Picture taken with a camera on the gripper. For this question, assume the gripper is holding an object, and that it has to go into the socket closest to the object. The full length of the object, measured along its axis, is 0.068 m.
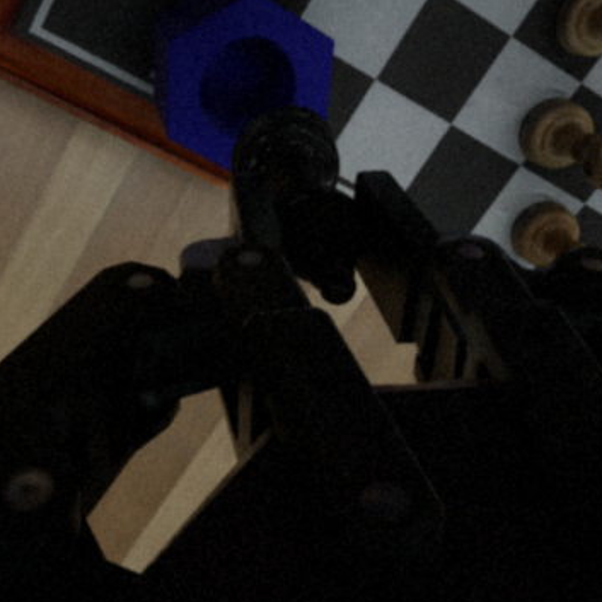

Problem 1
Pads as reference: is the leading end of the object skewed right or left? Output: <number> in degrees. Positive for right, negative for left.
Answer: 1
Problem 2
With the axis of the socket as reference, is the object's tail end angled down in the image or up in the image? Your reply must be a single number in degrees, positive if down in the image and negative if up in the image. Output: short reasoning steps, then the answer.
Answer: Leading end at (285, 159)
50 mm back along its center line: (320, 246)
If it were straight, that would be at (343, 238)
The difference has a component of 7.7 px down in the image
At about 4.33 px/mm, that's 7.7 / 4.33 = 1.8 mm
Its tail end leans asin(1.8 / 50) = 2° that way, so its leading end points up in the image
Answer: 2
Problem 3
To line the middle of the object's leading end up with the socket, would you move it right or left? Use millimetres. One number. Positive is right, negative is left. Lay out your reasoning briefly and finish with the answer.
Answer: Leading end at (285, 159), socket at (250, 90)
Gap along the axis ≈ 45.3 mm
Pushed straight in, it lands at (251, 113)
Its miss has a component of 2.0 px right
Scale that way ≈ 3.08 px/mm
Offset = 2.0 / 3.08 = 0.6 mm
Answer: -0.6
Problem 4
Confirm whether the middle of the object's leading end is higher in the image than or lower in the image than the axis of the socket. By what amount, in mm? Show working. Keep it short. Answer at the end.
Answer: Leading end at (285, 159), socket at (250, 90)
Gap along the axis ≈ 45.3 mm
Pushed straight in, it lands at (251, 113)
Its miss has a component of 23.2 px down in the image
Scale that way ≈ 3.09 px/mm
Offset = 23.2 / 3.09 = 7.5 mm
Answer: Lower, 7.5 mm
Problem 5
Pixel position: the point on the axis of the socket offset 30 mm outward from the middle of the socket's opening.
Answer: (271, 116)
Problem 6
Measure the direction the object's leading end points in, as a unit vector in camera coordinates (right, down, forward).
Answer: [-0.05, -0.48, 0.88]
